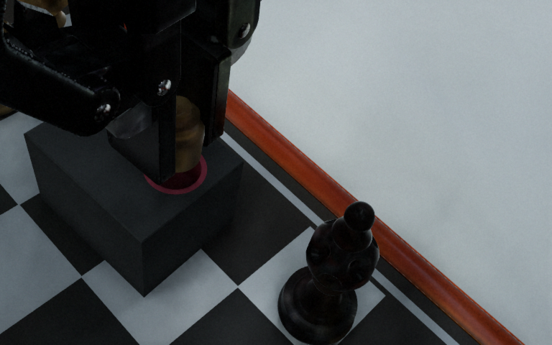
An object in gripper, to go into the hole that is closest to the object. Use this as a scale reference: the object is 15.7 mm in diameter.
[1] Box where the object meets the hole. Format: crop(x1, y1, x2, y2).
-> crop(130, 70, 290, 230)
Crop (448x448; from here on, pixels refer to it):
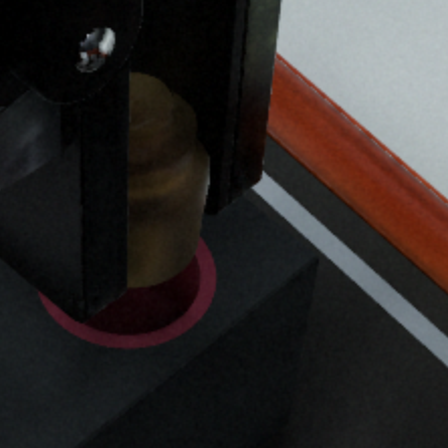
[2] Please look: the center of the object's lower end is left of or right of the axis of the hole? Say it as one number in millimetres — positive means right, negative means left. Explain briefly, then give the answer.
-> Lower end at (133, 236), hole at (127, 274)
Gap along the axis ≈ 11.6 mm
Pushed straight in, it lands at (130, 297)
Its miss has a component of 4.7 px right
Scale that way ≈ 8.71 px/mm
Offset = 4.7 / 8.71 = 0.5 mm
Final answer: 0.5
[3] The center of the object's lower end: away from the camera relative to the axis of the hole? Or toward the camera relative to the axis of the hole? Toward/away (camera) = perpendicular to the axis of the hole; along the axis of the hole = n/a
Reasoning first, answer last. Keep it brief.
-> Lower end at (133, 236), hole at (127, 274)
Gap along the axis ≈ 11.6 mm
Pushed straight in, it lands at (130, 297)
Its miss has a component of 22.5 px toward the camera
Scale that way ≈ 6.94 px/mm
Offset = 22.5 / 6.94 = 3.2 mm
Final answer: toward
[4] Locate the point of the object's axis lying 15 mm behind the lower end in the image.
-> (134, 152)
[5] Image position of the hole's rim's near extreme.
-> (124, 335)
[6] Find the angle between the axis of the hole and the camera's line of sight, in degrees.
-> 36°
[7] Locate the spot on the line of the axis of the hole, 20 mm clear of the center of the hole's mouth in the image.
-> (131, 165)
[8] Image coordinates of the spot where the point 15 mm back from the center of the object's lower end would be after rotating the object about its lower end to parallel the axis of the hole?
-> (137, 149)
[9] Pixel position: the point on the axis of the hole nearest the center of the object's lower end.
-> (129, 213)
